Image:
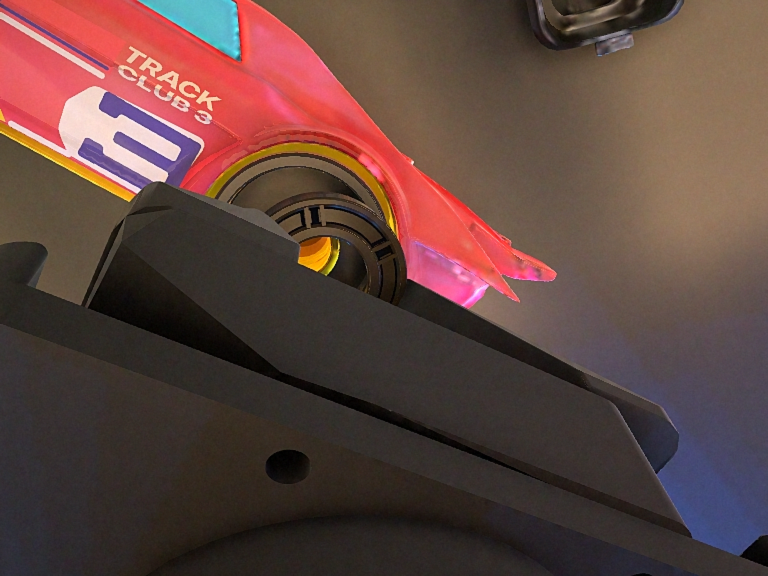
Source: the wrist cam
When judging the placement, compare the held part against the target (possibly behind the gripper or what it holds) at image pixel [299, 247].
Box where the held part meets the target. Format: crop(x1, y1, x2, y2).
crop(210, 130, 450, 370)
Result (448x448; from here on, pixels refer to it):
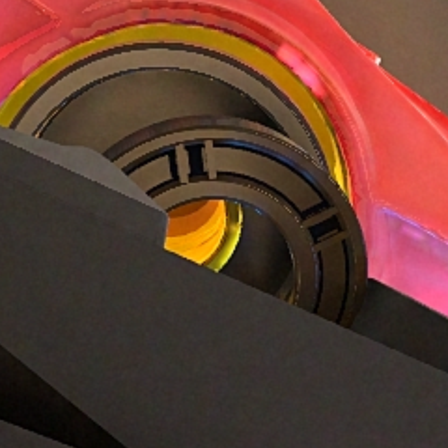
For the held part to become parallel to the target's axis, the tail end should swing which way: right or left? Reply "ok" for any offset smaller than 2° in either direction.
Left
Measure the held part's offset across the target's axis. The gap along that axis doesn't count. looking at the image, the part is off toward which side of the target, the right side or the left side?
the right side
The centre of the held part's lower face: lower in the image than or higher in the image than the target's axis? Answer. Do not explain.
Lower
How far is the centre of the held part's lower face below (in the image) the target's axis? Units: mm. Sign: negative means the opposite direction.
3.8
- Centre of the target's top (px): (167, 218)
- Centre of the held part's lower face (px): (204, 263)
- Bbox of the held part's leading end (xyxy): [50, 114, 351, 403]
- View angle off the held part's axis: 18°
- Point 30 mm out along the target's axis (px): (162, 268)
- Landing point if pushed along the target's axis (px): (203, 245)
